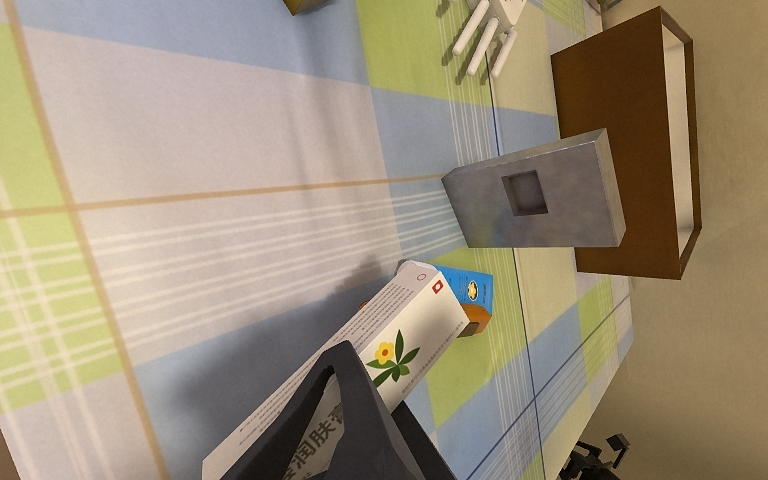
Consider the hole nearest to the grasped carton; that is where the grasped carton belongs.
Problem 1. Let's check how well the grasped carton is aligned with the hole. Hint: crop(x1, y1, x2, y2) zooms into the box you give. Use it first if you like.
crop(240, 100, 620, 480)
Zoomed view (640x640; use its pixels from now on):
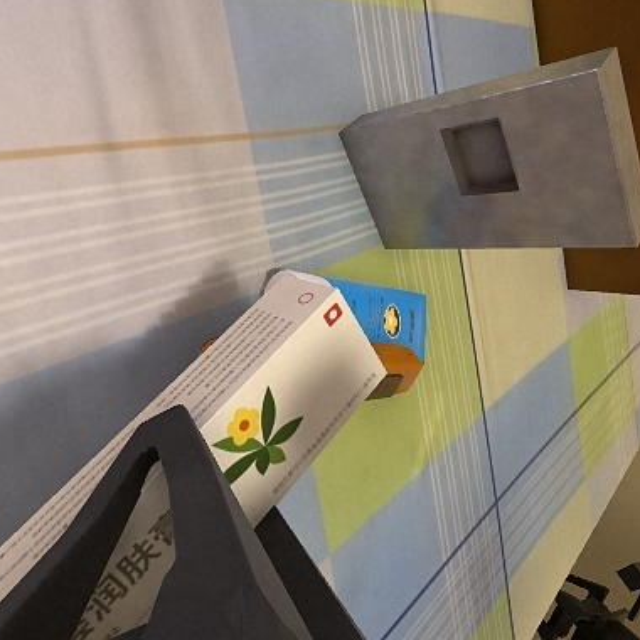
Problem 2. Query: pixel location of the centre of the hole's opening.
(478, 159)
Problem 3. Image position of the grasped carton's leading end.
(334, 322)
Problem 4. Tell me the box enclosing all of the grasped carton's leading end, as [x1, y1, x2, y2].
[284, 274, 388, 373]
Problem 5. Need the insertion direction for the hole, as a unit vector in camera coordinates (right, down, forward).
[0.66, -0.53, 0.54]
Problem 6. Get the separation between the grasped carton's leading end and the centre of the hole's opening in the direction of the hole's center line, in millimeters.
126.8 mm
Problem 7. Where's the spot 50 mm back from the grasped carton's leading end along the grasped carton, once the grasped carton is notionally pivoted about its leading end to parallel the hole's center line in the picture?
(231, 437)
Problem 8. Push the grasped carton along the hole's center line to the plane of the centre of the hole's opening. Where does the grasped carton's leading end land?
(487, 151)
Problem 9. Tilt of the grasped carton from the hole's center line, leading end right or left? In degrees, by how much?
right, 1.3 degrees
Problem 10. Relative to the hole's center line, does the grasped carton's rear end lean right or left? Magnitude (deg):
left, 1.3 degrees
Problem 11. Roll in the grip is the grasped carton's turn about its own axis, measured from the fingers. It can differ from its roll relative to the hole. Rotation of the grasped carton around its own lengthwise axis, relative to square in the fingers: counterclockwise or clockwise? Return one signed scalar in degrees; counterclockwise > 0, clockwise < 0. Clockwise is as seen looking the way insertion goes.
0.8
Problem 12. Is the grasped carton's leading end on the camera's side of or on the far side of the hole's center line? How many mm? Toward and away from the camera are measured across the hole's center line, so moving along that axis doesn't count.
camera's side, 5.9 mm
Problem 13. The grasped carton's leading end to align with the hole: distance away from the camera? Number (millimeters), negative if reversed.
5.9
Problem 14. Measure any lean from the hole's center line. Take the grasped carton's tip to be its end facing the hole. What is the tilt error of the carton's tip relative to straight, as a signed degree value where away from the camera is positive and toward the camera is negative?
-11.7°
